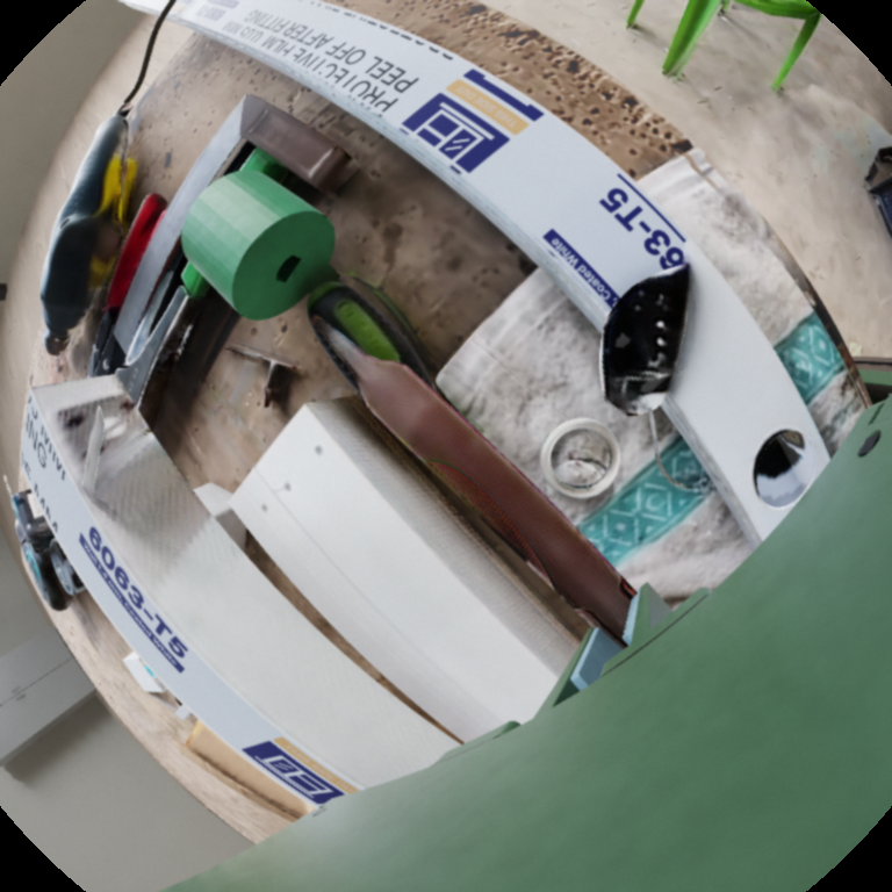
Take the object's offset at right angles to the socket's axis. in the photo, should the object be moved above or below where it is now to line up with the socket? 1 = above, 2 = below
1
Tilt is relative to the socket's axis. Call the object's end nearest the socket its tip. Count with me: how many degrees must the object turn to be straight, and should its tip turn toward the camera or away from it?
8 degrees, toward the camera.
